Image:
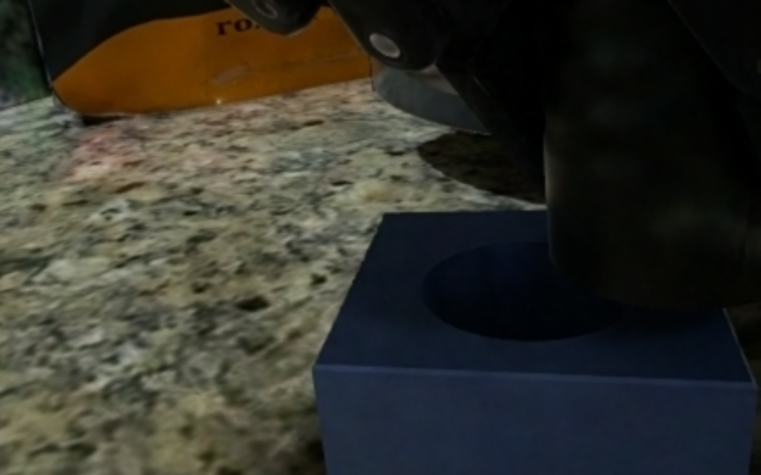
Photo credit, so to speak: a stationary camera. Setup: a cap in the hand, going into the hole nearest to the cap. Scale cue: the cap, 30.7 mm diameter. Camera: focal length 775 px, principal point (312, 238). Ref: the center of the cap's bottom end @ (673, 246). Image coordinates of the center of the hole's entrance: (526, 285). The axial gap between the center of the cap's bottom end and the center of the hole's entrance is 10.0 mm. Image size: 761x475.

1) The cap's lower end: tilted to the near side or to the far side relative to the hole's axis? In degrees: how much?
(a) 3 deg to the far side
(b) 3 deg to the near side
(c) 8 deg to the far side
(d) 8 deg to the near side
a
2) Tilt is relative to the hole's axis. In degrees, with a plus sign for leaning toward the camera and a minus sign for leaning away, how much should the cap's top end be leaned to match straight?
-3°
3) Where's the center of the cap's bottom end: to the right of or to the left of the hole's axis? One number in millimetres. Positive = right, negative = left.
19.0
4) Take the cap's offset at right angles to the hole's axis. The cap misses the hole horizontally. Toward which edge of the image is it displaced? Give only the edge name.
right
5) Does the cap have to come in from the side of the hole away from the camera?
No
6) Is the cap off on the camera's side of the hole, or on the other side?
the camera's side
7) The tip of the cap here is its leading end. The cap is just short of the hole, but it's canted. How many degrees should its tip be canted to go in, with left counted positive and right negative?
+2°
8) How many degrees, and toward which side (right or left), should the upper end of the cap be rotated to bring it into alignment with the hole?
2° to the right
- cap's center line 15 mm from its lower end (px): (676, 136)
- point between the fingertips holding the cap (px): (722, 183)
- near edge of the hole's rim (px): (516, 340)
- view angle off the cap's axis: 62 deg
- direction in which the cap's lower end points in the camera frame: [0.17, 0.89, 0.43]
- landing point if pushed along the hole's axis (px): (669, 313)
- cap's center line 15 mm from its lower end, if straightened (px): (680, 134)
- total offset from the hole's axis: 20.1 mm
